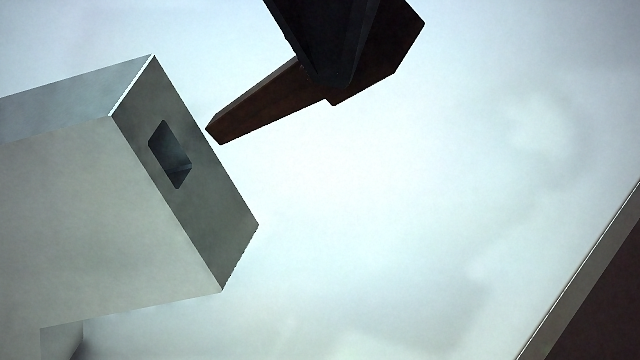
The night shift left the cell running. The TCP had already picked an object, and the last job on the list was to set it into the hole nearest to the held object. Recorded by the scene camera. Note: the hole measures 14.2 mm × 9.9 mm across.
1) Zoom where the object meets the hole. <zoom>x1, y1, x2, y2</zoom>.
<zoom>50, 0, 370, 320</zoom>
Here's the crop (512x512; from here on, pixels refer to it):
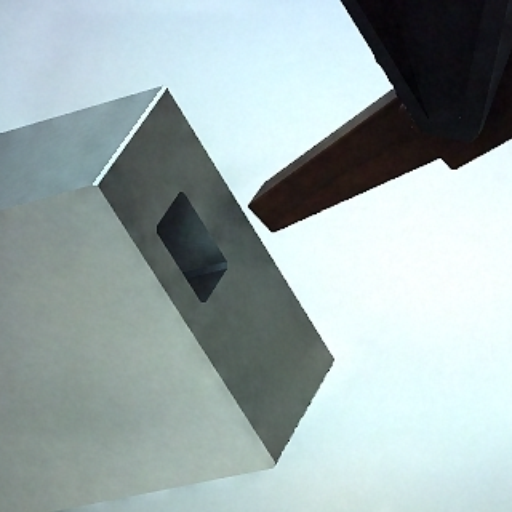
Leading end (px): (267, 208)
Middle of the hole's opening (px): (192, 247)
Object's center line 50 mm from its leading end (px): (499, 74)
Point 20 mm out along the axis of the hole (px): (303, 219)
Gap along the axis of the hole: 16.6 mm
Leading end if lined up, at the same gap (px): (284, 224)
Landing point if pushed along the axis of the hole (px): (175, 232)

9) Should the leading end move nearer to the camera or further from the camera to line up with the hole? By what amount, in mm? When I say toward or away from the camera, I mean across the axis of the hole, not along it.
Further, 3.1 mm

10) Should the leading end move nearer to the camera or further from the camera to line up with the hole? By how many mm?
Further, 3.1 mm

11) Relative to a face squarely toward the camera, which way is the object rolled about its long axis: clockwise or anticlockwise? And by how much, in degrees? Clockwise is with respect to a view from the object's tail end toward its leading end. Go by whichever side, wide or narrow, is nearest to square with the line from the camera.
Anticlockwise, 18 deg

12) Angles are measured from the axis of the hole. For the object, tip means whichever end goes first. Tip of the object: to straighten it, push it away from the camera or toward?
Toward

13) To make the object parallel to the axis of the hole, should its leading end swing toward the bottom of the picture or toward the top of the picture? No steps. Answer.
Up

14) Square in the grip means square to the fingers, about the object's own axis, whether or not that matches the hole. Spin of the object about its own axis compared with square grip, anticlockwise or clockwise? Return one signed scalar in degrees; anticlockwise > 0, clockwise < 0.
0
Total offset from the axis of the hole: 4.1 mm
